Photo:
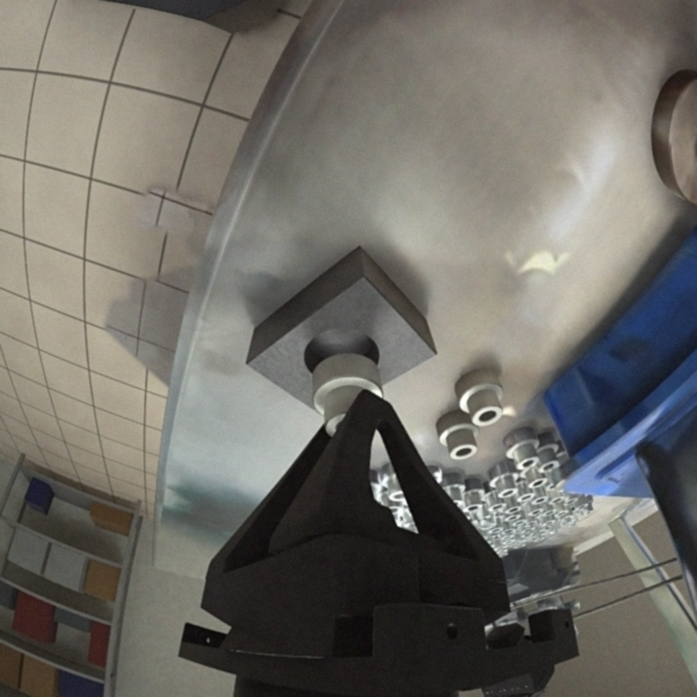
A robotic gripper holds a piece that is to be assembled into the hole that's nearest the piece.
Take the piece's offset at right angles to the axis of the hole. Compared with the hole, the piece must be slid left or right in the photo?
Left

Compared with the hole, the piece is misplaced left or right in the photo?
Right

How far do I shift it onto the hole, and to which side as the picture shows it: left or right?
2 mm to the left

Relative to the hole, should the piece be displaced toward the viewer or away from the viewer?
Toward the viewer
